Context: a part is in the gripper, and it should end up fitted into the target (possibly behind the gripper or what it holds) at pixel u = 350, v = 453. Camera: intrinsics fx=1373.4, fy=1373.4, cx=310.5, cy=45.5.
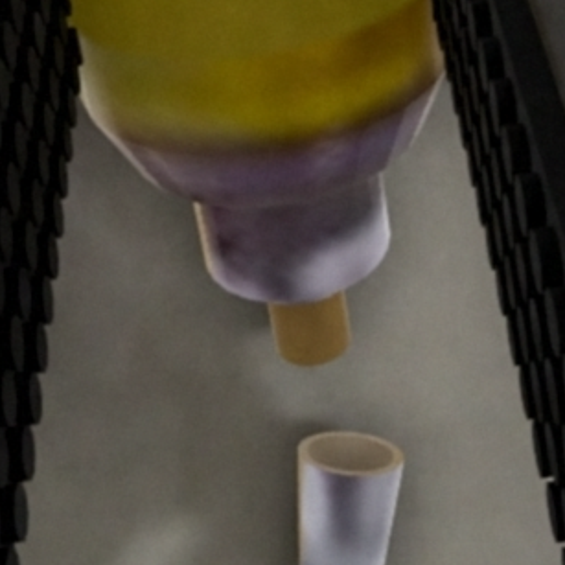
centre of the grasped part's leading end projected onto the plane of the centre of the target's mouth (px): [303, 457]
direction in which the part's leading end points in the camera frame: [0.13, 0.88, 0.46]
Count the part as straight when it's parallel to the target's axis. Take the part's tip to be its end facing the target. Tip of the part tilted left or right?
Right
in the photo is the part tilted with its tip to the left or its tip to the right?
right
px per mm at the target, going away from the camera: 4.0
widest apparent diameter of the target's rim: 87 px
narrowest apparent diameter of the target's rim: 34 px
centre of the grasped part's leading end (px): [313, 340]
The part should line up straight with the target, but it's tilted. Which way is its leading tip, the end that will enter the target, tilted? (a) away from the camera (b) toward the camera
a
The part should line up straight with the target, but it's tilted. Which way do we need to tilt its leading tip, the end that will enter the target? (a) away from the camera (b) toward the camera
b
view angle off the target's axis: 67°
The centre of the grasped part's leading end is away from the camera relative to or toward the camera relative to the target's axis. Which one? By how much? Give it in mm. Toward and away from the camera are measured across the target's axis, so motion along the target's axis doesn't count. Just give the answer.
toward, 2.2 mm
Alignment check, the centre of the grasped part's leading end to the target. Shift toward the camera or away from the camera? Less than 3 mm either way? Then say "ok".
ok
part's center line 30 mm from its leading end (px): [270, 74]
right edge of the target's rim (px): [394, 457]
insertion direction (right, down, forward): [-0.08, 0.99, 0.11]
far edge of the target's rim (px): [351, 436]
